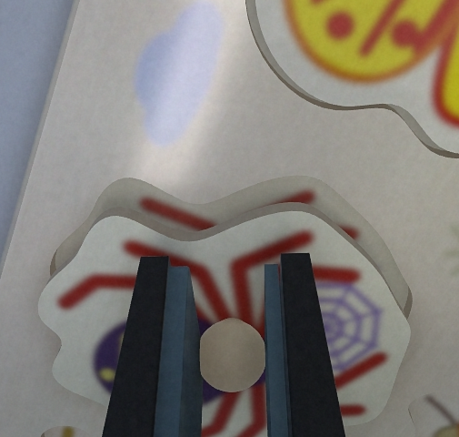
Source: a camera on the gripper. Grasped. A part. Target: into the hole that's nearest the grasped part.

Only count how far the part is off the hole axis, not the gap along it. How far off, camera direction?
3 mm too far from the camera.
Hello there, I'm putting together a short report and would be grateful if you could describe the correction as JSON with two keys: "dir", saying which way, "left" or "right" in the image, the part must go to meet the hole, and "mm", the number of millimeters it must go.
{"dir": "right", "mm": 1}
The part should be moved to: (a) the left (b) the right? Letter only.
b
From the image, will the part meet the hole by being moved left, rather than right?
No
